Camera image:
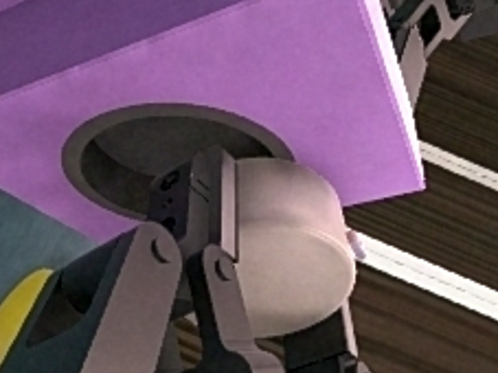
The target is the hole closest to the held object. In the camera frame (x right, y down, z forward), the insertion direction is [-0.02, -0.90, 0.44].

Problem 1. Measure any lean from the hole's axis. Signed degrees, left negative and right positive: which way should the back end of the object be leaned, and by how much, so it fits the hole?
-2°

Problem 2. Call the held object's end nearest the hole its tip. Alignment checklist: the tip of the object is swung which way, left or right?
left

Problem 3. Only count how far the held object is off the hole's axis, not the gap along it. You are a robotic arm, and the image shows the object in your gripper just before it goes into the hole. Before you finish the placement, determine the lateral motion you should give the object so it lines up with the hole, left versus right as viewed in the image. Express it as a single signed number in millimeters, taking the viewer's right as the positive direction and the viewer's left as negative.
-23.1 mm

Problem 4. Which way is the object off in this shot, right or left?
It's off to the right.

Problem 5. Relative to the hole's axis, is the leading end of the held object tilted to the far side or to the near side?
Far side

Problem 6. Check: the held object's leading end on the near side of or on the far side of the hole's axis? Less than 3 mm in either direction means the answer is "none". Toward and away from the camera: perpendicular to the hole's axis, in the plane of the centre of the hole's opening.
Far side

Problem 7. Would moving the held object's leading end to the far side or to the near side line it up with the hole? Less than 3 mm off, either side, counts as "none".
Near side

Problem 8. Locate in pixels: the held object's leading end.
[256, 222]

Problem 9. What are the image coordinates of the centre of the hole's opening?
[182, 176]

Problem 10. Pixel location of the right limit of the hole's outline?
[279, 179]

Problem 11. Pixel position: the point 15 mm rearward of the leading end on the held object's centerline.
[259, 258]

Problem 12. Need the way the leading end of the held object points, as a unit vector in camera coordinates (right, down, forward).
[-0.08, -0.73, 0.68]

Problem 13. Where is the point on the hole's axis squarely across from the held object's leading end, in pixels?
[181, 200]

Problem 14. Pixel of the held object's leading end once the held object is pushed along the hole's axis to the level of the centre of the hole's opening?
[256, 200]
